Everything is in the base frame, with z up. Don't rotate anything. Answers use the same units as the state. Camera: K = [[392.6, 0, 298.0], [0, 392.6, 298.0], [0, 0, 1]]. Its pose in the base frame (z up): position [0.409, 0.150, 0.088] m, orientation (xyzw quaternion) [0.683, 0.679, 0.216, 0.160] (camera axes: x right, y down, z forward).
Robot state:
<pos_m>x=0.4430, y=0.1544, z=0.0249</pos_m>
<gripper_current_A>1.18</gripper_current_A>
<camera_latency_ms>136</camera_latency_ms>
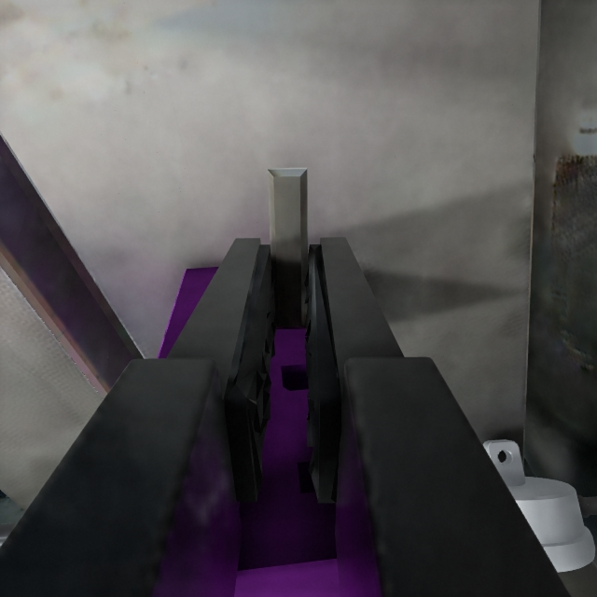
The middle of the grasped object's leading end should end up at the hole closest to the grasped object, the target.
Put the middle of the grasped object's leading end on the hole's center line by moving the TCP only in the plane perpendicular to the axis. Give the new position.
x=0.4429, y=0.1560, z=0.0203

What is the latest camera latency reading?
136 ms
